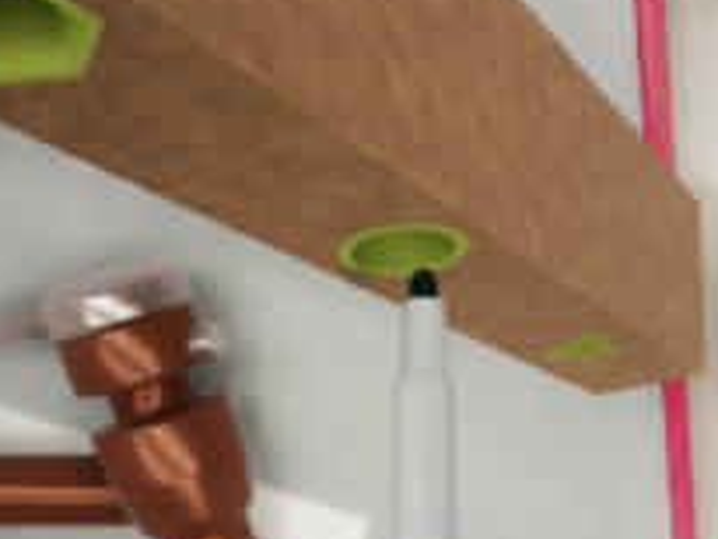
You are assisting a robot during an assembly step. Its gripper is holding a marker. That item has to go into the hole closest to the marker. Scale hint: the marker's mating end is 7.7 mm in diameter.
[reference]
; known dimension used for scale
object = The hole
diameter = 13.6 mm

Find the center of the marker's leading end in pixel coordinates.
(423, 269)

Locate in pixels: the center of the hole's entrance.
(403, 251)

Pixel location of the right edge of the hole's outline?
(457, 246)

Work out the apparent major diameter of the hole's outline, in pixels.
108

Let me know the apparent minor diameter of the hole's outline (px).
42

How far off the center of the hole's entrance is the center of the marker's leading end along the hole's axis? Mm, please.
5 mm

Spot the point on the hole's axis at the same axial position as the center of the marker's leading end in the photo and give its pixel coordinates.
(407, 291)

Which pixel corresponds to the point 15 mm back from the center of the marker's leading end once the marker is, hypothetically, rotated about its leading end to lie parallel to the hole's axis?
(435, 405)

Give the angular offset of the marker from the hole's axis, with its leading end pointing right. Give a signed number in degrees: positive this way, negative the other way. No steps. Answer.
5

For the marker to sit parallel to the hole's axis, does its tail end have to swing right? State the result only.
Yes

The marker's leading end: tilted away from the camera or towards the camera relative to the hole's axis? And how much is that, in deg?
1° away

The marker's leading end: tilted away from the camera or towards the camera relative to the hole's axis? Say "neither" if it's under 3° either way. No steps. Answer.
neither

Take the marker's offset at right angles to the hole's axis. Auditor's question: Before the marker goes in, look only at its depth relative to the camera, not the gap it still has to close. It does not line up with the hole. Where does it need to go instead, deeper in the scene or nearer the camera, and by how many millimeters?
Deeper in the scene, 7 mm

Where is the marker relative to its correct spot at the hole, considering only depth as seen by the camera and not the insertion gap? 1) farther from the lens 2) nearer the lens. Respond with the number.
2
